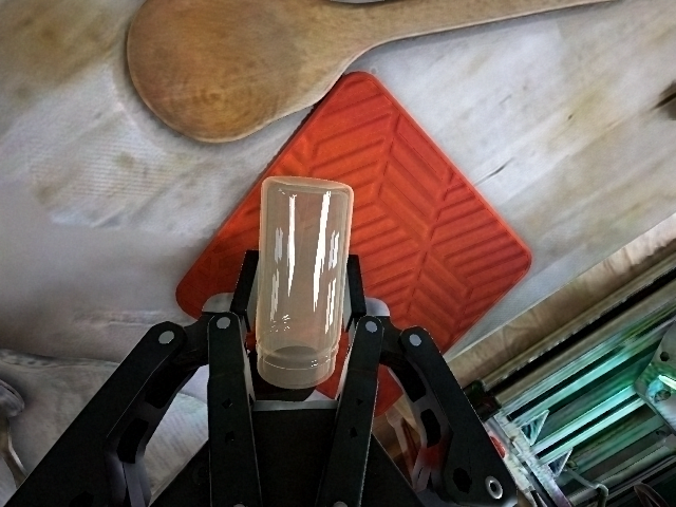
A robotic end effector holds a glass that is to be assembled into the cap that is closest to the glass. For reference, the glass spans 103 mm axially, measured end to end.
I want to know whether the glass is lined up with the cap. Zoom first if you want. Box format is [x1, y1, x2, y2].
[100, 80, 480, 460]
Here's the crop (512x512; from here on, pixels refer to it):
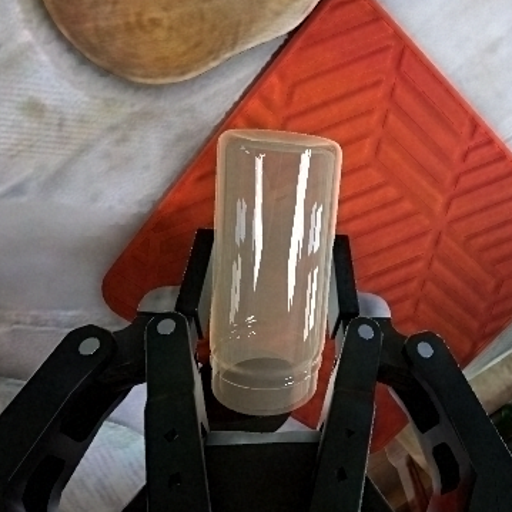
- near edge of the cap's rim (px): (242, 420)
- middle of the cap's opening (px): (241, 380)
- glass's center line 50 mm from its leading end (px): (273, 269)
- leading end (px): (265, 380)
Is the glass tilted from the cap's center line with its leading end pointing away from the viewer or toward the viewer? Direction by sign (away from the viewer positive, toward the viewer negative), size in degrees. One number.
-6
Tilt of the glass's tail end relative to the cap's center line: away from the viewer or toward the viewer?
away
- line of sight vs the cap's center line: 51°
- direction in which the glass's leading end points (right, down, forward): [-0.09, 0.98, 0.15]
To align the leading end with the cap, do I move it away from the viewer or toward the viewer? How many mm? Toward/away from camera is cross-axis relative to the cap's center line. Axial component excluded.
away, 12 mm
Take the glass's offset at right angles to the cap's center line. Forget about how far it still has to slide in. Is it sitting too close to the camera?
Yes
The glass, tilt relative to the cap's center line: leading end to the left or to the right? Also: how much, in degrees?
left, 7°
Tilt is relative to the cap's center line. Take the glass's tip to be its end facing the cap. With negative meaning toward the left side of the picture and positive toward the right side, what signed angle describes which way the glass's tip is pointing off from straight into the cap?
-7°
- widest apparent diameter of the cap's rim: 107 px
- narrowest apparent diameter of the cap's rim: 69 px
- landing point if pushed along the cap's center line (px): (266, 394)
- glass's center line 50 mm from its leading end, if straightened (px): (258, 274)
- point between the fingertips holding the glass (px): (274, 242)
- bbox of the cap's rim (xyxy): [187, 350, 291, 421]
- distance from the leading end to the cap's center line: 16 mm
